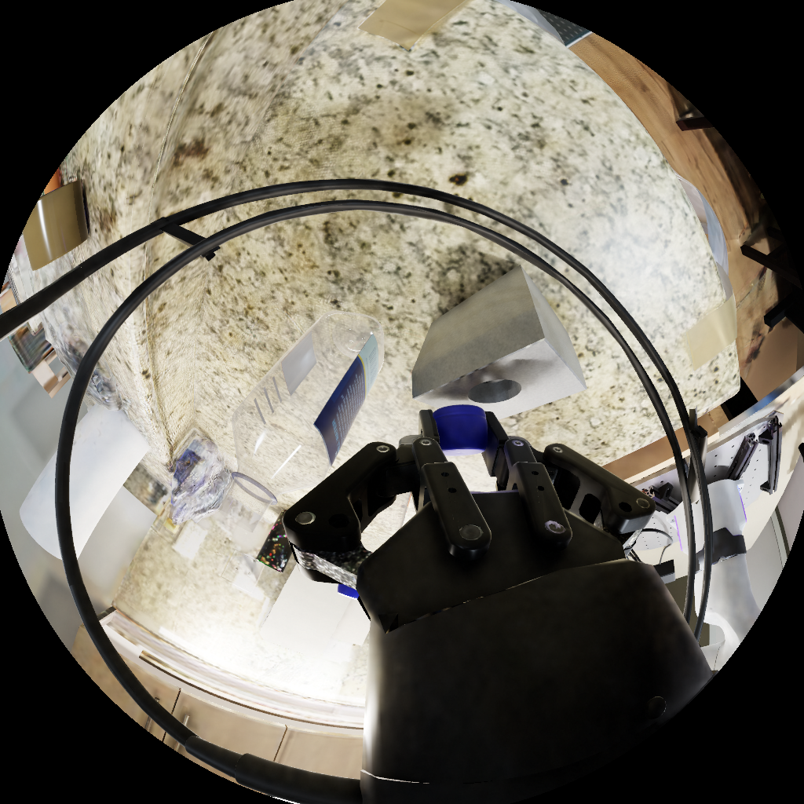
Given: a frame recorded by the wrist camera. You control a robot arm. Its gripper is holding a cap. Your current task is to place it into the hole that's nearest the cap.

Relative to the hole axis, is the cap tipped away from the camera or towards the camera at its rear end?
away
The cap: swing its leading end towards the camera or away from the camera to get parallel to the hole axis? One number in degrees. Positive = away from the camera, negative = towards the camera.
4.7
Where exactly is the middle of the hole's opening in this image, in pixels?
(494, 392)
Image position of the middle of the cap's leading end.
(458, 411)
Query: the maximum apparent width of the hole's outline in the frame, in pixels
55 px
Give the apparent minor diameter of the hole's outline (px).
23 px
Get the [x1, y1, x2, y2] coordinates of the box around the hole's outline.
[467, 379, 521, 403]
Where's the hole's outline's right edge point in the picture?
(521, 389)
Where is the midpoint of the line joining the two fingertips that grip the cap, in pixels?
(455, 426)
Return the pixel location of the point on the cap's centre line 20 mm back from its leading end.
(460, 446)
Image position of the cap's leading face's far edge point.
(460, 418)
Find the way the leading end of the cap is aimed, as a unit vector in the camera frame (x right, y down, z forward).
[-0.01, -0.95, 0.32]
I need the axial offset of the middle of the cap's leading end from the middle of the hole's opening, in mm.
10 mm
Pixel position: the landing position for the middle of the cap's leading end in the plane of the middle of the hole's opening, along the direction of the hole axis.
(456, 395)
